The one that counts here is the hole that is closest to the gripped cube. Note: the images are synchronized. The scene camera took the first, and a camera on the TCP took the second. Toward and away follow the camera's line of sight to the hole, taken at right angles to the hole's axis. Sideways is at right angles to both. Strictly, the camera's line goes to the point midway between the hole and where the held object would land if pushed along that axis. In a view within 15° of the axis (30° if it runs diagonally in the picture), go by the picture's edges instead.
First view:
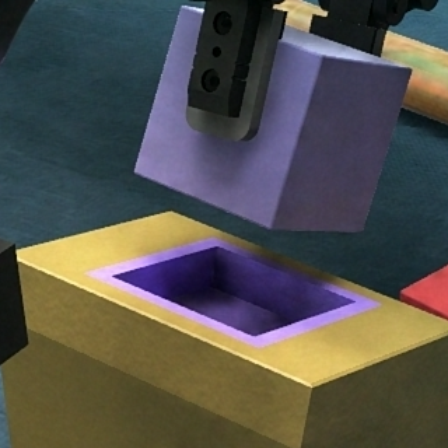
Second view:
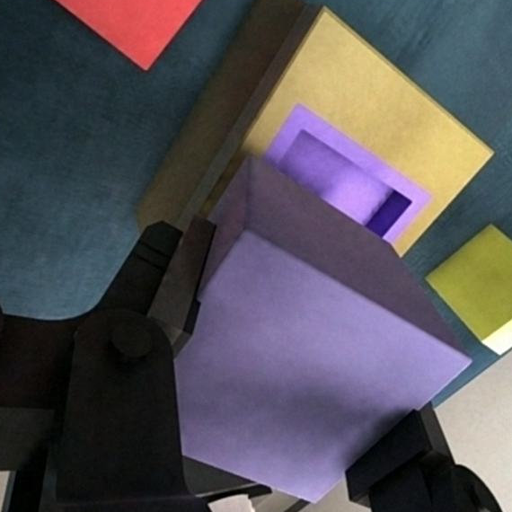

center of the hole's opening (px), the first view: (234, 289)
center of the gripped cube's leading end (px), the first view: (248, 203)
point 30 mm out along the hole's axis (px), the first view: (252, 189)
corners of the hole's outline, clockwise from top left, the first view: (110, 276), (217, 246), (356, 301), (254, 336)
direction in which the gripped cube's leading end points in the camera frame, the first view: [-0.27, 0.94, 0.20]
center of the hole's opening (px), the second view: (317, 227)
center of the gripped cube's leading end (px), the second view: (275, 266)
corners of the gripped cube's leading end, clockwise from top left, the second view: (249, 151), (391, 243), (295, 354), (162, 288)
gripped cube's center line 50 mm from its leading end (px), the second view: (287, 395)
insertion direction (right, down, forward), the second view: [-0.19, -0.53, 0.82]
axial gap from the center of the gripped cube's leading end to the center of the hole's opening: 20 mm
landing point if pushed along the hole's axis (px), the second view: (265, 232)
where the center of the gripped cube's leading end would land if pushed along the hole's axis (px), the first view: (237, 267)

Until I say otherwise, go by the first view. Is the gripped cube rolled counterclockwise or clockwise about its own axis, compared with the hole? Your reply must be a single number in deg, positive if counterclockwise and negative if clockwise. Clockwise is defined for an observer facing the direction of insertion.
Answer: -1

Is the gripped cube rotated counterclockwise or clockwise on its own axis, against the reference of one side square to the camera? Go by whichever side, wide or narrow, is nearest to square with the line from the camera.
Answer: clockwise

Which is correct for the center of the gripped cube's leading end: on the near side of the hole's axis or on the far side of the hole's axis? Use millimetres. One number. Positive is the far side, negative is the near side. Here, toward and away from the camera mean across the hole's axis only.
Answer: 19

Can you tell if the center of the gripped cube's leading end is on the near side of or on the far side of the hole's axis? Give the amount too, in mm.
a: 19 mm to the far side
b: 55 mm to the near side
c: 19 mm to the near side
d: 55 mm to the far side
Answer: a

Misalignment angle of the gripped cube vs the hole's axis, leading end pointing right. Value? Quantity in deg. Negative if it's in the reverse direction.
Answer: -7

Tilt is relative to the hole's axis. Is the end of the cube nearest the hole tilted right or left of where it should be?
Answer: left

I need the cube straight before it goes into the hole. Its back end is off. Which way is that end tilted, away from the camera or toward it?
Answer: Away from the camera.
